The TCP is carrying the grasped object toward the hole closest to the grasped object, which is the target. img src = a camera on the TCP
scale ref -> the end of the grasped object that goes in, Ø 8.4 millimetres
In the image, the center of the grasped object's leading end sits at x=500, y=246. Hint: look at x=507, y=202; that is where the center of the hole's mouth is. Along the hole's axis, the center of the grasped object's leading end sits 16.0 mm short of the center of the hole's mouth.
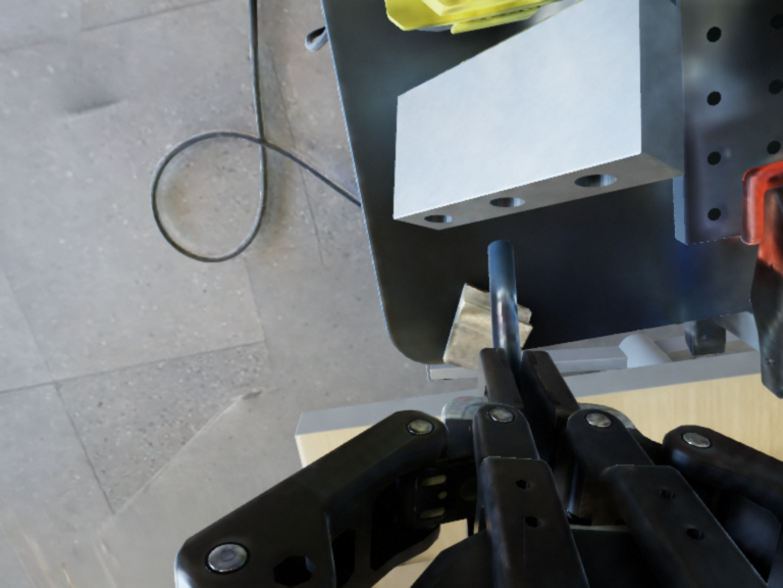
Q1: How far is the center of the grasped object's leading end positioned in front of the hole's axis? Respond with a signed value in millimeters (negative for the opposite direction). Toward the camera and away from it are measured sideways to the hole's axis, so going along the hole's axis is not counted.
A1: 1.7
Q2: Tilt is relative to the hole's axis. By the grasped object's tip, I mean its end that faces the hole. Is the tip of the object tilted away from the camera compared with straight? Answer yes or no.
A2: yes
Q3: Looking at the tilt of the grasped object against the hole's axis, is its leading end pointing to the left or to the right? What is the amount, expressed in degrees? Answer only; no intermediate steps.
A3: 3 degrees left
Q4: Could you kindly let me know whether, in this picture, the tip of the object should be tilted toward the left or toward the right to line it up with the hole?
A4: The tip should be tilted toward the right.
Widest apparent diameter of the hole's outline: 35 px
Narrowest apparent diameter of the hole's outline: 10 px
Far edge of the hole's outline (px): x=507, y=207
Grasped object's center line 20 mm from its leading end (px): x=503, y=296
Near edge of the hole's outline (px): x=507, y=197
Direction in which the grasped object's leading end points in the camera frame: [0.05, -0.85, 0.53]
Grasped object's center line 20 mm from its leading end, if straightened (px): x=499, y=305
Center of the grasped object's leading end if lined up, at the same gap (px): x=506, y=247
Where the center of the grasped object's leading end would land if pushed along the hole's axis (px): x=501, y=201
